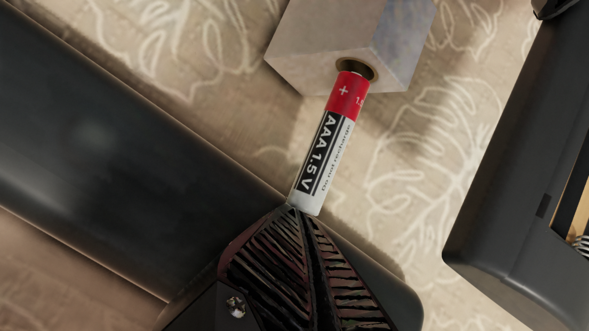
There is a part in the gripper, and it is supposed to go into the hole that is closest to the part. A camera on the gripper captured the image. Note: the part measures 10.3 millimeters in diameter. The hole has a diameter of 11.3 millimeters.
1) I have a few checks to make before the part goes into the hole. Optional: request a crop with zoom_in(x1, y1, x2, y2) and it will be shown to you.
zoom_in(270, 30, 460, 220)
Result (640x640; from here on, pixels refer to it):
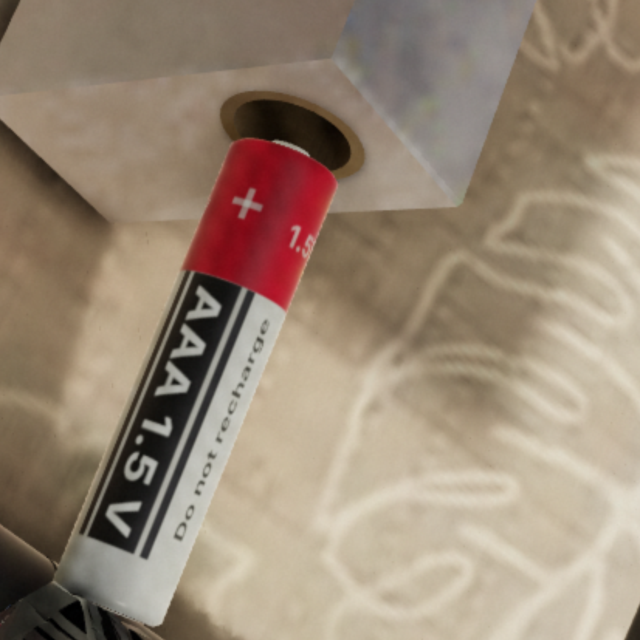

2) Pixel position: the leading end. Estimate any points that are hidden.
(290,149)

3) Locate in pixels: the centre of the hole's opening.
(291,136)

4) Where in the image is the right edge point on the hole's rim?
(349,159)

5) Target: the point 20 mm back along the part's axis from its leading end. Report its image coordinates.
(207,354)

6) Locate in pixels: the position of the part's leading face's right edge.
(343,169)

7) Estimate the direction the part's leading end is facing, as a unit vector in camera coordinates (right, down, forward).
[0.38, -0.92, 0.08]

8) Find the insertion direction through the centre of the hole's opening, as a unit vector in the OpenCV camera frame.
[0.37, -0.88, 0.32]

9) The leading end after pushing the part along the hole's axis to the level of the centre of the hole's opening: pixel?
(303,118)

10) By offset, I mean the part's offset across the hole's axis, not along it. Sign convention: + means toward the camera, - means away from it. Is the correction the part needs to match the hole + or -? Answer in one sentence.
The correction is -.

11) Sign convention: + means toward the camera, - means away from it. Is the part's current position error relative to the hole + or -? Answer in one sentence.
The error is +.

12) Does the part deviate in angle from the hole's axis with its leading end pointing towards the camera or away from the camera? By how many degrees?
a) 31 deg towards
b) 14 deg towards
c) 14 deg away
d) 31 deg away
b

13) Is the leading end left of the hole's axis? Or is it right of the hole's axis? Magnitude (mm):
0.3 mm right
